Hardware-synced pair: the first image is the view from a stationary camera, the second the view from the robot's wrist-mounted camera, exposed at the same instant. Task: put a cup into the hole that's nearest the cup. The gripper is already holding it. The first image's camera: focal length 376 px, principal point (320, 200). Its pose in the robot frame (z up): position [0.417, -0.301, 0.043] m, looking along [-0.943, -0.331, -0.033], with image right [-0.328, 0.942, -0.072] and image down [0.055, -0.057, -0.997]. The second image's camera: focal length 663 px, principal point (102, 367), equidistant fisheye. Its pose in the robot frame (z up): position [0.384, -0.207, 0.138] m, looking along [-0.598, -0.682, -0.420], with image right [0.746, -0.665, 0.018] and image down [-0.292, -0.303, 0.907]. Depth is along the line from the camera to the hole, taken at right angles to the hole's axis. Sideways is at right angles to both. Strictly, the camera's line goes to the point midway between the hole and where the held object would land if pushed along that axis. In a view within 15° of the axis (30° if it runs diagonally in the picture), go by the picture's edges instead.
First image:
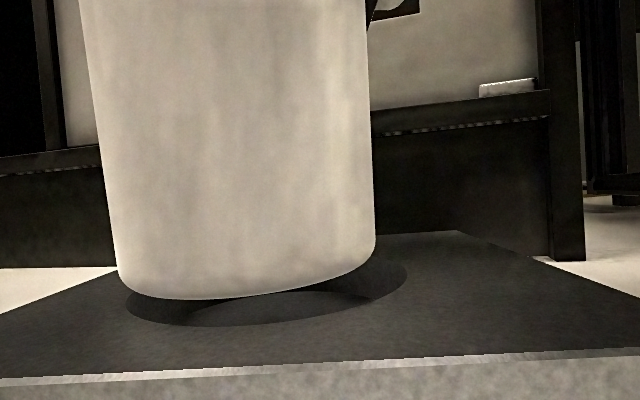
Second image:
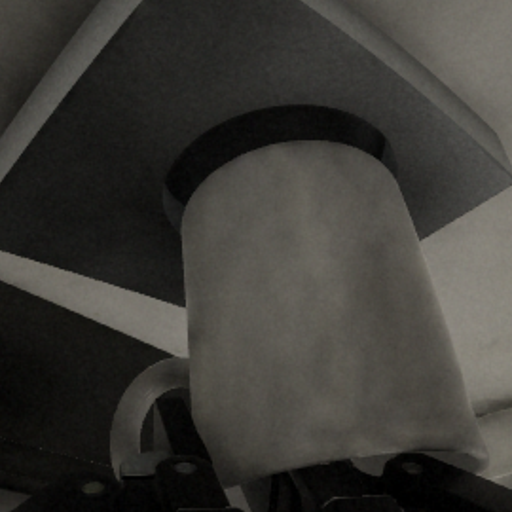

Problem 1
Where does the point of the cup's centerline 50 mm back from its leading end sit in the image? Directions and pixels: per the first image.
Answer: (237, 76)
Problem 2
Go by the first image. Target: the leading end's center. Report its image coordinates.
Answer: (255, 267)
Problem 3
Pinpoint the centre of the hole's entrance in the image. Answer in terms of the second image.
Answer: (282, 192)
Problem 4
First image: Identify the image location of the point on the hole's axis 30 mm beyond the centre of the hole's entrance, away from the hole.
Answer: (263, 160)
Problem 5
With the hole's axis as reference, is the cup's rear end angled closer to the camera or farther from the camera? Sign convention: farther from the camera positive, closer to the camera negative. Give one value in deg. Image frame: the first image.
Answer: 0
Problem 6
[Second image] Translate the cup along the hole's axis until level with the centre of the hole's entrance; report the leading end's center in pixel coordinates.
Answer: (288, 202)
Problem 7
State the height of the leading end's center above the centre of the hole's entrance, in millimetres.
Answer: 2.2 mm
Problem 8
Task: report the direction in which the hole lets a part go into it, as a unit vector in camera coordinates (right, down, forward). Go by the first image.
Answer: [0.07, 1.00, 0.03]
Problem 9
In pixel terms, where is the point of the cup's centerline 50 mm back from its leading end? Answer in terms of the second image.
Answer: (322, 369)
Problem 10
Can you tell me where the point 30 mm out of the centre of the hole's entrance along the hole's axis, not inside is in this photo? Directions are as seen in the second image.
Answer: (300, 282)
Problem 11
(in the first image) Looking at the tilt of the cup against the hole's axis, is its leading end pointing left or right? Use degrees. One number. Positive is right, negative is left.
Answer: 1
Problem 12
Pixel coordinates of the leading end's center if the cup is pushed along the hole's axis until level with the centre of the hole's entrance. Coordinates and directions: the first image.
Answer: (256, 276)
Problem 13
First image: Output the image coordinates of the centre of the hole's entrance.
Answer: (272, 277)
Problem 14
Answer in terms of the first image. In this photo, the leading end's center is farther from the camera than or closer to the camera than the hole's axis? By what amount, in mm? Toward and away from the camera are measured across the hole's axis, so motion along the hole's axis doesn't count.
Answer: Farther, 3.1 mm
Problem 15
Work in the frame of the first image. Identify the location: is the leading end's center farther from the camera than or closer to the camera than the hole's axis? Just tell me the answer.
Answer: Farther
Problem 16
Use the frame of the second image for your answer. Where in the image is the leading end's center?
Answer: (289, 208)
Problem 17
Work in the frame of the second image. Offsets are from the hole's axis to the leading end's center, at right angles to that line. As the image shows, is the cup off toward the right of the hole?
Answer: Yes
